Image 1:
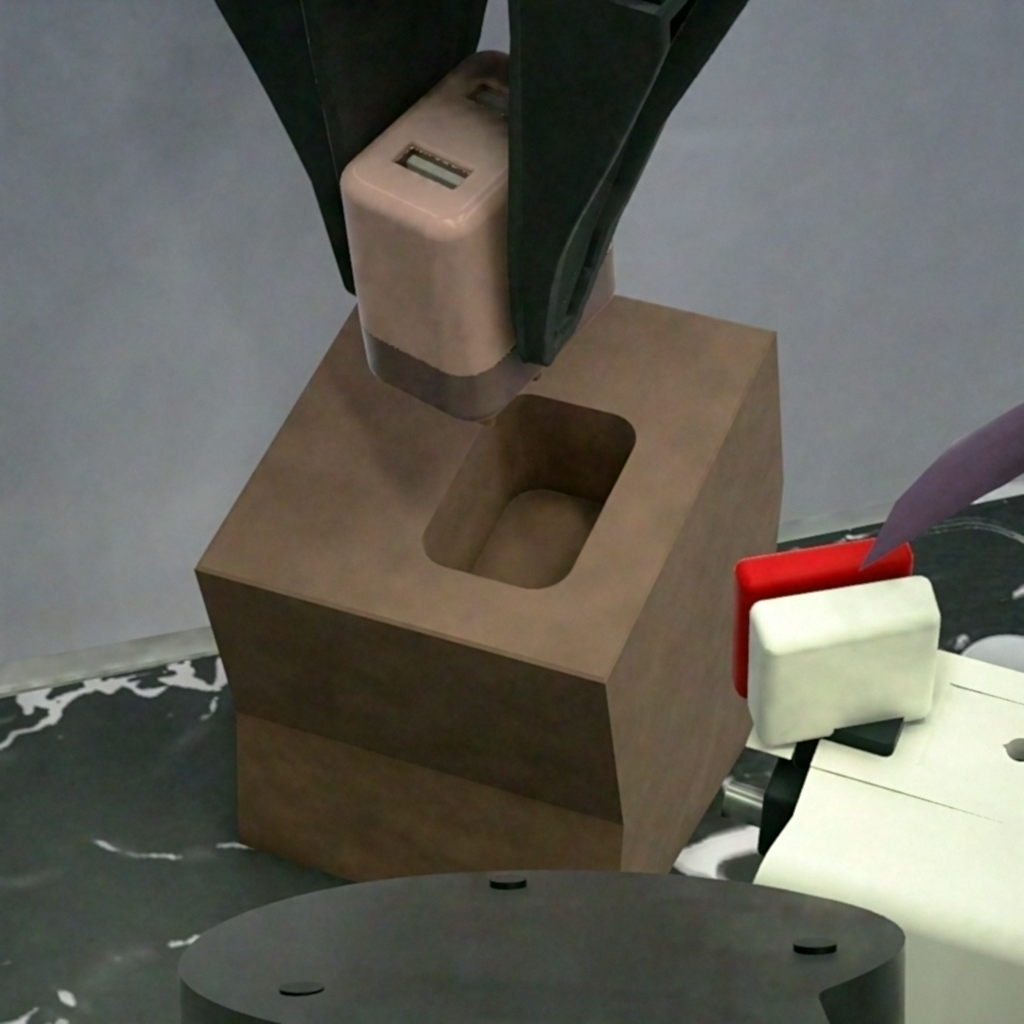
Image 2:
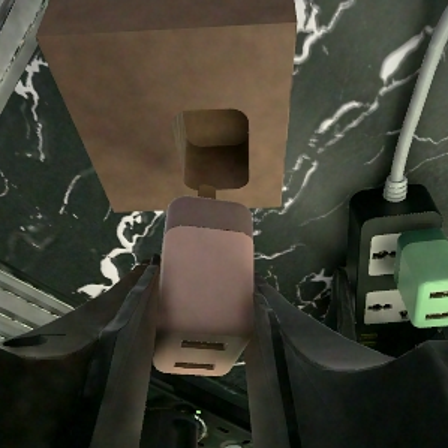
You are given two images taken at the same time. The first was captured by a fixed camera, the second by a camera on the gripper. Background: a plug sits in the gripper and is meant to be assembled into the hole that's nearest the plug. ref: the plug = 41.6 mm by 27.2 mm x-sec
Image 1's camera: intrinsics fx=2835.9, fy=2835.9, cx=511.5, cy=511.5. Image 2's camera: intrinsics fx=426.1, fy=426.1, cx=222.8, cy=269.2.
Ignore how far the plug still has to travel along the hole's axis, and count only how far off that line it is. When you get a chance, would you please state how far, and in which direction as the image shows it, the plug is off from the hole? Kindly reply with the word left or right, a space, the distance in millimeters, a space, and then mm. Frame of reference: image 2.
left 2.8 mm
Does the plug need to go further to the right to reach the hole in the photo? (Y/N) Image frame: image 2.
Y
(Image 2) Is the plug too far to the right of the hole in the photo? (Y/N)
N
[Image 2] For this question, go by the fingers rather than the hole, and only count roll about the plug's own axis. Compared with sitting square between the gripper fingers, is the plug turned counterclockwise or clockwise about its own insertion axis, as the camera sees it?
Clockwise
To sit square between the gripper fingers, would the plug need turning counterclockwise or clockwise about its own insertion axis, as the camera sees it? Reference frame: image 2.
Counterclockwise
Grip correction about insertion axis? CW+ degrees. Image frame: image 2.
-9.1°
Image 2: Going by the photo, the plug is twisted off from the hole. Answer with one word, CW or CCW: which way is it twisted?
CW
